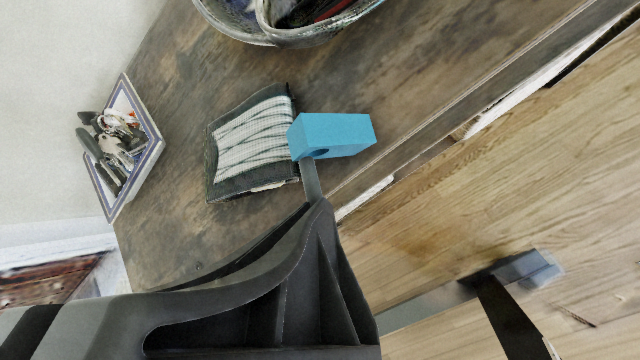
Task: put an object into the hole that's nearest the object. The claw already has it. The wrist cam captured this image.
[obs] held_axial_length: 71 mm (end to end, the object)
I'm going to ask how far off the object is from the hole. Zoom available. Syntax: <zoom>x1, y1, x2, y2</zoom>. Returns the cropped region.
<zoom>270, 130, 370, 230</zoom>
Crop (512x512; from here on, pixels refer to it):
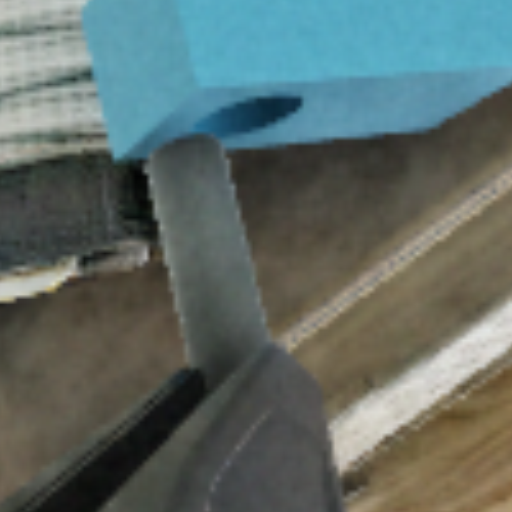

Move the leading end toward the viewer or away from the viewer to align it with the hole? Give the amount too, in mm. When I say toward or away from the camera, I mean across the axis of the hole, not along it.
Hard to tell from this view: somewhere between 10 mm toward and 1 mm away. I'd look again from closer, or from another side.

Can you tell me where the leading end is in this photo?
[181, 143]

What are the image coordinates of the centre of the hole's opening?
[246, 117]

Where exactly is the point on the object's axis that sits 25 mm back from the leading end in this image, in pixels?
[224, 325]

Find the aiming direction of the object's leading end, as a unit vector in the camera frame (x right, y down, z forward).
[-0.23, -0.96, 0.14]

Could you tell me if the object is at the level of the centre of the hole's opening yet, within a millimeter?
Yes

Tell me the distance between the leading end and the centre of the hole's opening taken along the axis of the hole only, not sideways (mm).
0 mm

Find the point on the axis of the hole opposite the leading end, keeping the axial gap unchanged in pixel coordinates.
[247, 120]

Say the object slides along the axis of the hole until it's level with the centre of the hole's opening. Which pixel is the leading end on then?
[181, 140]
